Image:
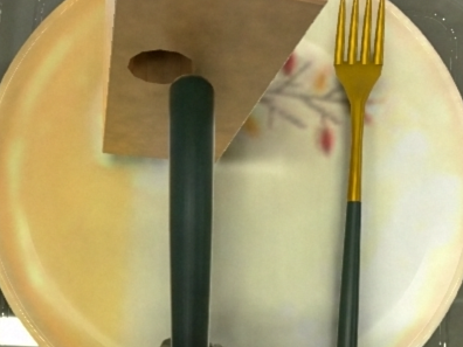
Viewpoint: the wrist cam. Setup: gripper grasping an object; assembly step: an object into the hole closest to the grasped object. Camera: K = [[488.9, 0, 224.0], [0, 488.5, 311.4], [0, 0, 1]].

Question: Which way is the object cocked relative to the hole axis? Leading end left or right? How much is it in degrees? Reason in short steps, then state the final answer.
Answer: Leading end at (191, 80)
50 mm back along its center line: (190, 248)
If it were straight, that would be at (193, 251)
The difference has a component of 3.1 px left
At about 3.61 px/mm, that's 3.1 / 3.61 = 0.9 mm
Its tail end leans asin(0.9 / 50) = 1° that way, so its leading end points right
=> right, 1°

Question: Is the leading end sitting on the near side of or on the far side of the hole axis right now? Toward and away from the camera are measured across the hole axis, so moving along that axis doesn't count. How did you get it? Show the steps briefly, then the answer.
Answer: Leading end at (191, 80), hole at (161, 67)
Gap along the axis ≈ 2.3 mm
Pushed straight in, it lands at (191, 72)
Its miss has a component of 3.4 px to the far side
Scale that way ≈ 1.99 px/mm
Offset = 3.4 / 1.99 = 1.7 mm
=> far side

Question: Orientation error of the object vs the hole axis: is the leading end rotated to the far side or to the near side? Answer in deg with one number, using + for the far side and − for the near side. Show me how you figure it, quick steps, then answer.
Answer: If it were straight, the object would be seen about 60° from end-on
It's seen about 57° from end-on
Its tail end leans 60 - 57 = 3° to the near side, so its leading end points to the far side
=> 3
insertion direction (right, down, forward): [-0.01, -1.00, 0.08]
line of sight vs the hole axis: 59°
